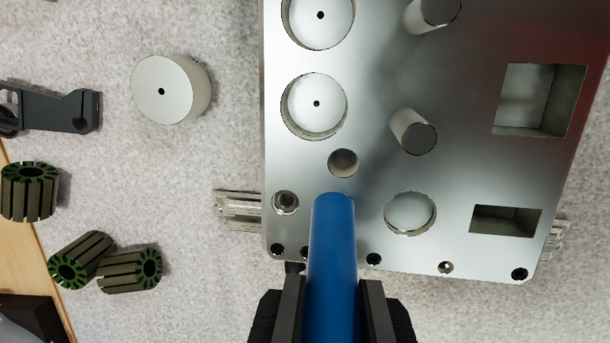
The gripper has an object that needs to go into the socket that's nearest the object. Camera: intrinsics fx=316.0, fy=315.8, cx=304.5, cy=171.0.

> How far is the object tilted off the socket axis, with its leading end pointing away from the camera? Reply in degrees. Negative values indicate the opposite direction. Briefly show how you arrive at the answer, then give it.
Leading end at [332, 205]
50 mm back along its center line: [331, 321]
If it were straight, that would be at [324, 281]
The difference has a component of 47.3 px further from the camera
At about 2.62 px/mm, that's 47.3 / 2.62 = 18.1 mm
Its rear end leans asin(18.1 / 50) = 21° that way, so its leading end points nearer to the camera
=> -21

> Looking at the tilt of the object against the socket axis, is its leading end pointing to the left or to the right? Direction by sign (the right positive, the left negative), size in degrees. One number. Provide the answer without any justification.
-4
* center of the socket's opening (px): [343, 163]
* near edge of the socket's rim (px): [344, 148]
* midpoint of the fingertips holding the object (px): [331, 313]
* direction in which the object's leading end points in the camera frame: [0.08, -0.66, 0.75]
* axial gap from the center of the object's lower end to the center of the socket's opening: 59.8 mm
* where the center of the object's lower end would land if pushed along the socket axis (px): [337, 162]
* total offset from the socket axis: 3.3 mm
